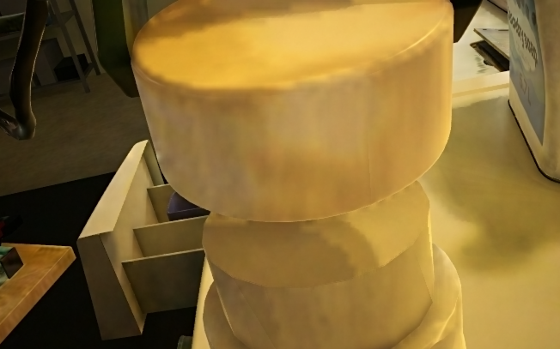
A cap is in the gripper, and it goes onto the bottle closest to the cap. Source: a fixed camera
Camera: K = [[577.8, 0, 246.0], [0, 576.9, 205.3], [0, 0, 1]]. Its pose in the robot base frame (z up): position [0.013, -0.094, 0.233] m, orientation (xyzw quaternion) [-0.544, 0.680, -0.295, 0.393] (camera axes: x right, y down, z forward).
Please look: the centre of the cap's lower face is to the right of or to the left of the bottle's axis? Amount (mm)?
right, 1 mm
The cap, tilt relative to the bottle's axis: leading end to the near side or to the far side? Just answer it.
far side
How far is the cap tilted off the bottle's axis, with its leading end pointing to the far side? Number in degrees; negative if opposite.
7
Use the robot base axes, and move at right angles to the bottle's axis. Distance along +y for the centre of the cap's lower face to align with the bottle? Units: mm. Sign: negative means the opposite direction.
0
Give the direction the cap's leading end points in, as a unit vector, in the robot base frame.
[0.12, 0.03, -0.99]
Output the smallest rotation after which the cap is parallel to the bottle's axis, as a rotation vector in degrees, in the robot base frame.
[-2, 7, 0]
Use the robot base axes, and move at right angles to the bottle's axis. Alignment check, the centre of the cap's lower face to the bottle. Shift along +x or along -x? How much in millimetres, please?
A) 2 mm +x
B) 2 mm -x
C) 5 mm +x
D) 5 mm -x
C
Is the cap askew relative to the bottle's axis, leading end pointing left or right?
left
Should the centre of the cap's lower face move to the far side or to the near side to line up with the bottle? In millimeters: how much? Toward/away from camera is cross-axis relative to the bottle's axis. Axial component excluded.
far side, 5 mm
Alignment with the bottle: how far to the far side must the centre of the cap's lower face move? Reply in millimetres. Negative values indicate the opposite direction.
5
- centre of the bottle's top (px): (311, 212)
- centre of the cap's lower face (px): (299, 132)
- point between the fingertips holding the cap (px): (292, 77)
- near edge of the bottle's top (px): (324, 285)
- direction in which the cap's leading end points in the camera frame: [0.17, 0.77, 0.62]
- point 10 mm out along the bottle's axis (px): (304, 177)
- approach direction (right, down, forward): [0.21, 0.83, 0.52]
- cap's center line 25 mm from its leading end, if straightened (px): (278, 17)
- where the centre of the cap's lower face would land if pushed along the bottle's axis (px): (316, 221)
